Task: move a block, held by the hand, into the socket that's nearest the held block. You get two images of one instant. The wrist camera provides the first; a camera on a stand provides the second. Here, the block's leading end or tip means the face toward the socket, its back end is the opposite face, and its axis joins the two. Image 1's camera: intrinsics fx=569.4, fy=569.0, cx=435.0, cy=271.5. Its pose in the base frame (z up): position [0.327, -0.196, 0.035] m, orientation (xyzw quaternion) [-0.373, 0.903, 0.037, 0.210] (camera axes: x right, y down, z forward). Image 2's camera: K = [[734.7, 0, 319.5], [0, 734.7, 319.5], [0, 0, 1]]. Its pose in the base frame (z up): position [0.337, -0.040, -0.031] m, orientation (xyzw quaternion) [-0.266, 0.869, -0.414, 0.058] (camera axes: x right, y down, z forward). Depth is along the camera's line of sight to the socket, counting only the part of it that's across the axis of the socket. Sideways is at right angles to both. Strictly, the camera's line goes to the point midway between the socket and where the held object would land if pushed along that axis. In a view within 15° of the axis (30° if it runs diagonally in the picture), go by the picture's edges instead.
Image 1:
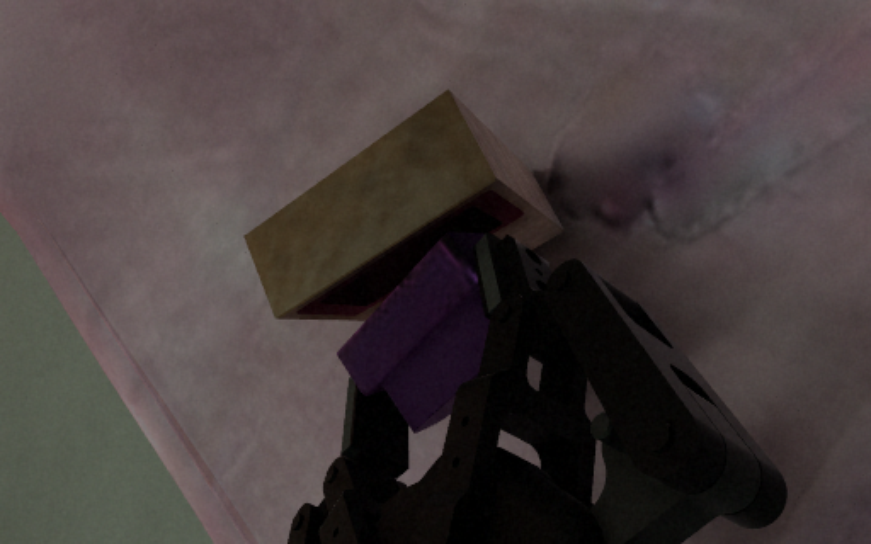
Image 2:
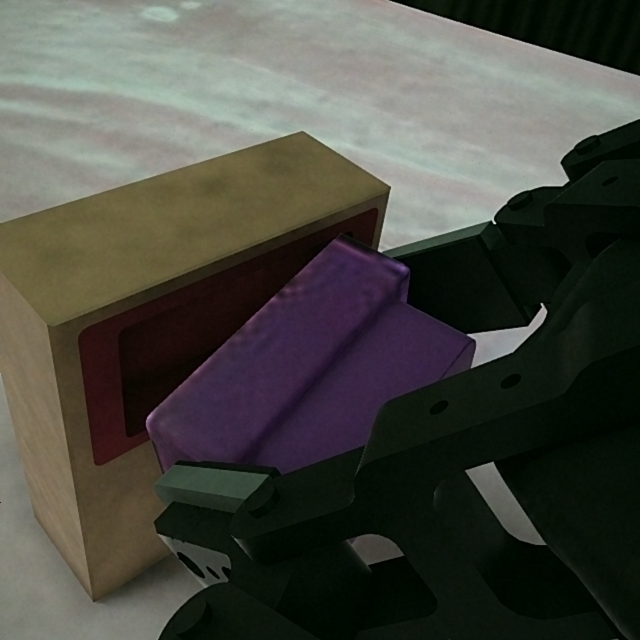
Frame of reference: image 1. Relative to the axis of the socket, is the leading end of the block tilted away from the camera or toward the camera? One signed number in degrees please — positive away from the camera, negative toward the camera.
5
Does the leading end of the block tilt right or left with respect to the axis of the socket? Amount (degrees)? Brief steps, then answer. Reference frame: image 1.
Leading end at (413, 294)
30 mm back along its center line: (463, 362)
If it were straight, that would be at (449, 372)
The difference has a component of 16.8 px right
At about 2.98 px/mm, that's 16.8 / 2.98 = 5.6 mm
Its back end leans asin(5.6 / 30) = 11° that way, so its leading end points left
Answer: 11° left
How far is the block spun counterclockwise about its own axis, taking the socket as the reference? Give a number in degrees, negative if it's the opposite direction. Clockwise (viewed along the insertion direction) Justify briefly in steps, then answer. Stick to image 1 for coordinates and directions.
Across its leading end, its midline runs from (362, 348) to (471, 232)
Matched to the socket, that would run from (353, 349) to (479, 234)
So it's rolled about 11° counterclockwise
Answer: 11
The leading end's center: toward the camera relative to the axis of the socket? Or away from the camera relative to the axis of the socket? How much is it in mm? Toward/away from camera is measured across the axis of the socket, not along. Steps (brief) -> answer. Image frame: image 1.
Image 1: leading end at (413, 294), socket at (413, 262)
Image 2: leading end at (259, 360), socket at (245, 330)
Let g be the gap along the axis, d the offset away from image 1's camera, and s the offset to the right in image 1
s ≈ -4.6 mm
In image 1 it looks 10.3 mm out along the axis: 0.95 g + 0.3 d = 10.3
In image 2 it looks 2.9 mm across the axis (down is positive): 0.84 d - 0.54 s = 2.9
Solving: g = 10.7 mm, d = 0.5 mm
Answer: 0.5 mm away
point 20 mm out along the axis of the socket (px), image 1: (436, 311)
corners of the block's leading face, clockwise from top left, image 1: (446, 231), (493, 233), (388, 342), (334, 355)
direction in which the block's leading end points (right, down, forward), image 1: [-0.57, -0.75, 0.34]
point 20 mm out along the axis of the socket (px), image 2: (301, 380)
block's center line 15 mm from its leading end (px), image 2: (313, 393)
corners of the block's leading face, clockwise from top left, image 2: (143, 419), (343, 229), (340, 319), (170, 498)
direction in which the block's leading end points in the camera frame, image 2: [-0.80, -0.45, 0.39]
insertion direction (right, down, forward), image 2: [-0.67, -0.55, 0.51]
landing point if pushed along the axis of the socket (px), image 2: (229, 333)
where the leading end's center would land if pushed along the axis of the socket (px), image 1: (401, 268)
